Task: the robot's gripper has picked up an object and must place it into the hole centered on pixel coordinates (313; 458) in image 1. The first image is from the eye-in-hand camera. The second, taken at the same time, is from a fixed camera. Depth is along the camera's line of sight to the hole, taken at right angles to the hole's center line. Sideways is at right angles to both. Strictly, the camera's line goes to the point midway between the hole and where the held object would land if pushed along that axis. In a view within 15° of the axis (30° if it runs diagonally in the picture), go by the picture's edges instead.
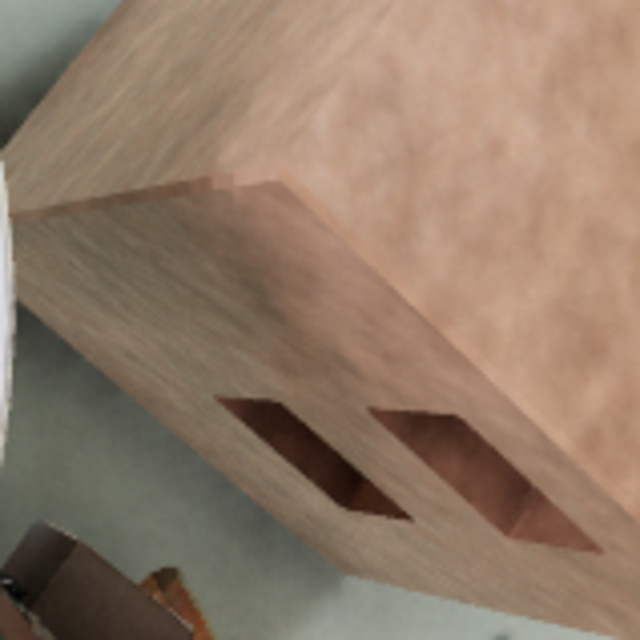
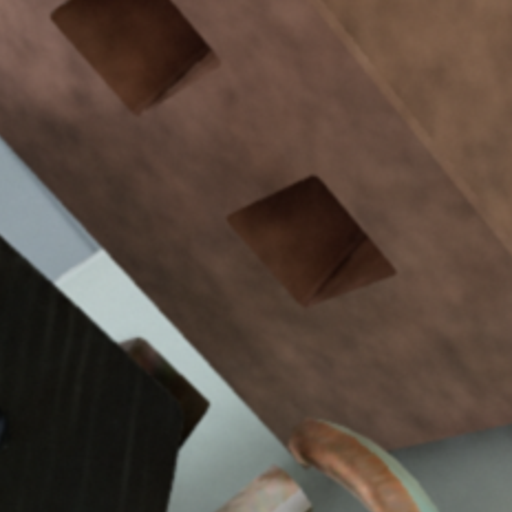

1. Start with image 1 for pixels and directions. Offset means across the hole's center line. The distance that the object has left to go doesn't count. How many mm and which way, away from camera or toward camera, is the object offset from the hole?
4 mm toward the camera.

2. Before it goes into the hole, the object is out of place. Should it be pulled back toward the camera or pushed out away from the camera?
Pushed out

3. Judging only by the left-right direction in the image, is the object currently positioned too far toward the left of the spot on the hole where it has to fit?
Yes

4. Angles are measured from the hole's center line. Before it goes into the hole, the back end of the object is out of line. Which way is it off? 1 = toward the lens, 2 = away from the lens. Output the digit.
2

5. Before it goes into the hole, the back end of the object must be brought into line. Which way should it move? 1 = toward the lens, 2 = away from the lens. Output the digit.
1

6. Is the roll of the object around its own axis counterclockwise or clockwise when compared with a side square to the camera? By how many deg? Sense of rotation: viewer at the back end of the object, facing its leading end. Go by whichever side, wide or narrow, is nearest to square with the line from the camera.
Clockwise, 26°
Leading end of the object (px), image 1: [119, 573]
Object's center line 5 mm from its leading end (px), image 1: [77, 629]
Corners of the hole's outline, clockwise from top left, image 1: [211, 395], [279, 401], [418, 522], [343, 509]
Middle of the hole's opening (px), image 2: [308, 244]
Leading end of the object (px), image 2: [143, 377]
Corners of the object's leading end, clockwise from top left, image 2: [74, 353], [144, 332], [216, 402], [143, 419]
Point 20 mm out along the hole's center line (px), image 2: [169, 399]
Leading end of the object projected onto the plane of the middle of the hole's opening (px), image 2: [254, 257]
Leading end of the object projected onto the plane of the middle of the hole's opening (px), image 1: [244, 394]

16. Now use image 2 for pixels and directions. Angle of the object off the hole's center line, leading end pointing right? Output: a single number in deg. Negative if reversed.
-4

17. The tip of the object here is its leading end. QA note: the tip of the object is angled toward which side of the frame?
Left
